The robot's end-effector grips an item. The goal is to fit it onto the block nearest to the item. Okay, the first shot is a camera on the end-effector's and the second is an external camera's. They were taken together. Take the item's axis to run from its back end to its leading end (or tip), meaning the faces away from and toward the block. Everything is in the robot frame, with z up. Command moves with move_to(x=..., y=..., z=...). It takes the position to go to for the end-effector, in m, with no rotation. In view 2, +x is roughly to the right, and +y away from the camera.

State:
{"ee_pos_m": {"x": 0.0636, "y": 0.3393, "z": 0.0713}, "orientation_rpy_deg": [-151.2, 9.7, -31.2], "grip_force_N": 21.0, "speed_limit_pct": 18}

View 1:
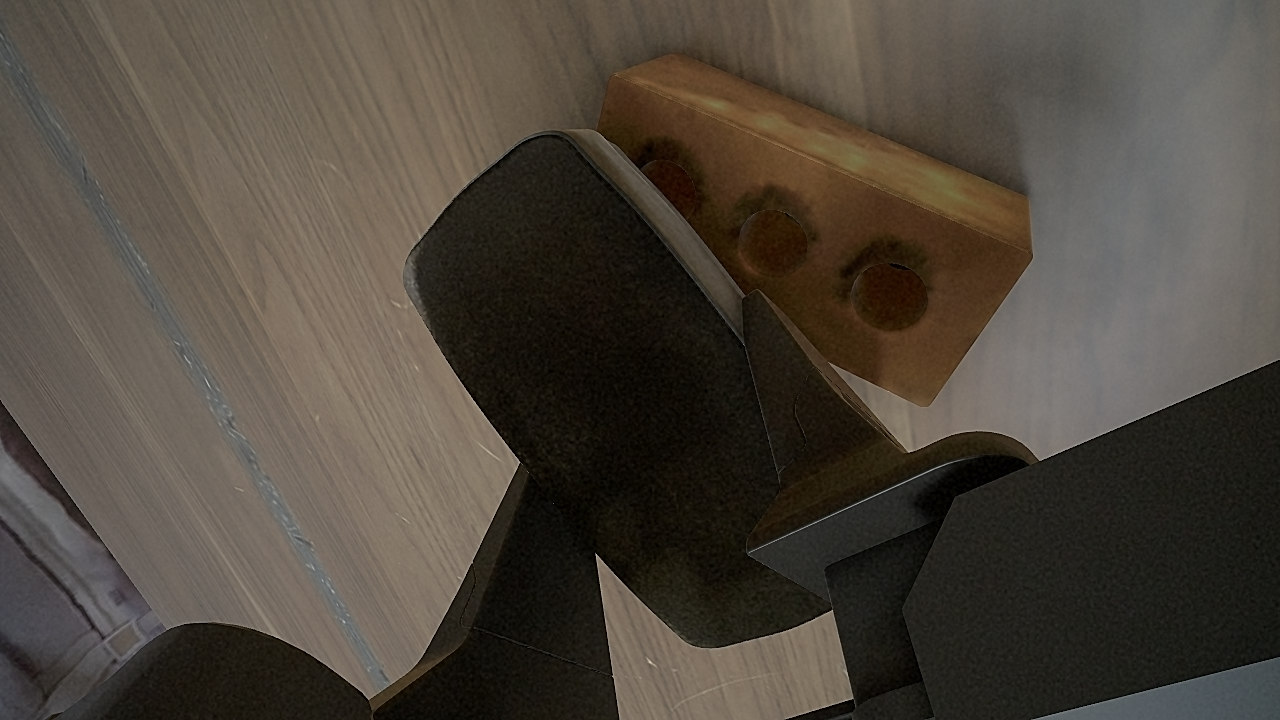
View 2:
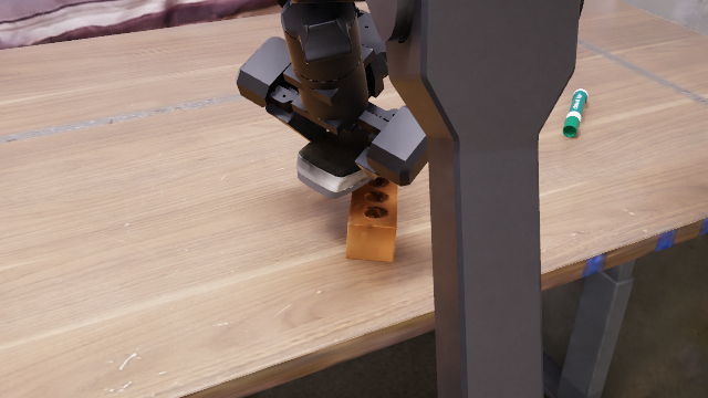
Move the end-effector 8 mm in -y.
move_to(x=0.0636, y=0.3313, z=0.0713)
